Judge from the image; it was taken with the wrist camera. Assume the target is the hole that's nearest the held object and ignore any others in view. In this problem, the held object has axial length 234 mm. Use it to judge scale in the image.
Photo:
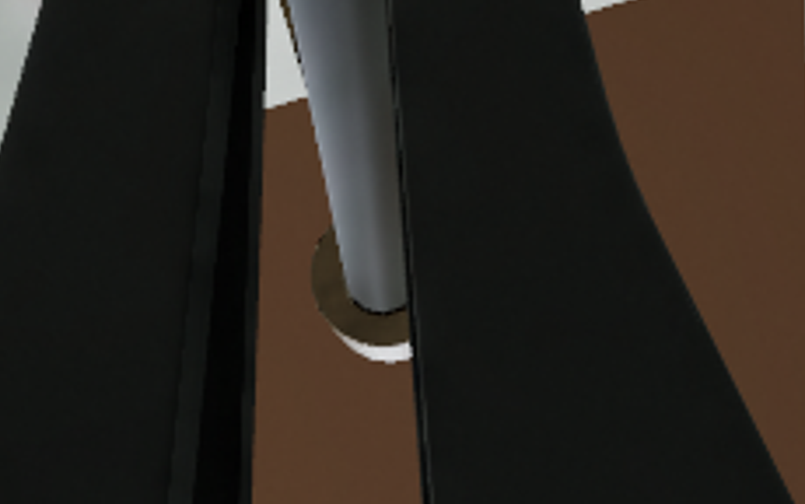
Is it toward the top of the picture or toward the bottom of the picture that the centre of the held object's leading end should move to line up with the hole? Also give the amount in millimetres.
0.5 mm up

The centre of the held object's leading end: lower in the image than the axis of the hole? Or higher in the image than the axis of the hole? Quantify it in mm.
0.5 mm lower

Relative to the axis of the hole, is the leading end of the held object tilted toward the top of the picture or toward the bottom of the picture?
Down
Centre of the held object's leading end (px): [382, 275]
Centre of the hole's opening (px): [383, 274]
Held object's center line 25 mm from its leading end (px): [378, 240]
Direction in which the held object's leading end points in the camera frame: [0.00, 0.25, 0.97]

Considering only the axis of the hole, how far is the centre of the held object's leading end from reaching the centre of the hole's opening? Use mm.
Unclear from nearly end-on: probably 0 to 27 mm. A side view would settle it.
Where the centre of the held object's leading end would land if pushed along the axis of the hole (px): [383, 278]
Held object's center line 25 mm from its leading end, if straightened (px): [378, 261]
